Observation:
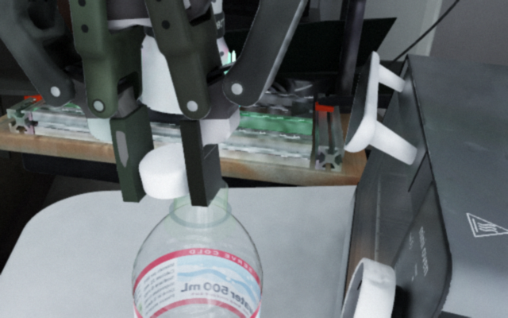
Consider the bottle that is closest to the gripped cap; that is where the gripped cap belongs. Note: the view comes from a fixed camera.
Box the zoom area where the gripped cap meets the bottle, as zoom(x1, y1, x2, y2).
zoom(60, 90, 270, 300)
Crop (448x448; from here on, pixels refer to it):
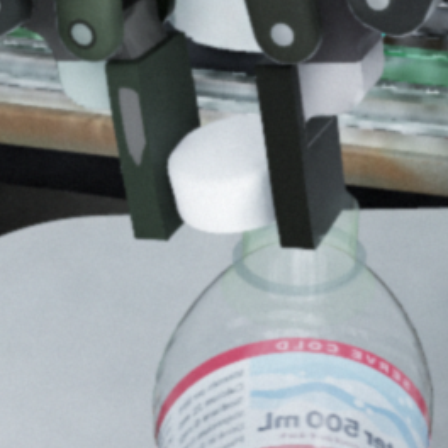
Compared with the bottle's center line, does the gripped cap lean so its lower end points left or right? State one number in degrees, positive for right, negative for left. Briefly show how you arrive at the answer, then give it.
Lower end at (243, 192)
10 mm back along its center line: (233, 152)
If it were straight, that would be at (243, 149)
The difference has a component of 9.4 px left
At about 5.03 px/mm, that's 9.4 / 5.03 = 1.9 mm
Its rear end leans asin(1.9 / 10) = 11° that way, so its lower end points right
Answer: 11
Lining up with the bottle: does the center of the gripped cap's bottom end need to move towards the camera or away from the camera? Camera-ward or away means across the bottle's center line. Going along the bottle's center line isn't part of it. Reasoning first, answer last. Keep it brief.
Lower end at (243, 192), bottle at (299, 253)
Gap along the axis ≈ 11.9 mm
Pushed straight on, it lands at (243, 241)
Its miss has a component of 11.8 px away from the camera
Scale that way ≈ 2.51 px/mm
Offset = 11.8 / 2.51 = 4.7 mm
Answer: Towards
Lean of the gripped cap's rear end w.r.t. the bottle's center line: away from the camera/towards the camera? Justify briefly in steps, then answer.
Lower end at (243, 192)
10 mm back along its center line: (233, 152)
If it were straight, that would be at (243, 149)
The difference has a component of 2.1 px towards the camera
At about 2.19 px/mm, that's 2.1 / 2.19 = 1.0 mm
Its rear end leans asin(1.0 / 10) = 6° that way, so its lower end points away from the camera
Answer: Towards
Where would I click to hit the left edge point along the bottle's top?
(231, 253)
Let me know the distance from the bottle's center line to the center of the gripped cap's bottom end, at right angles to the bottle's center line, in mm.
12.7 mm
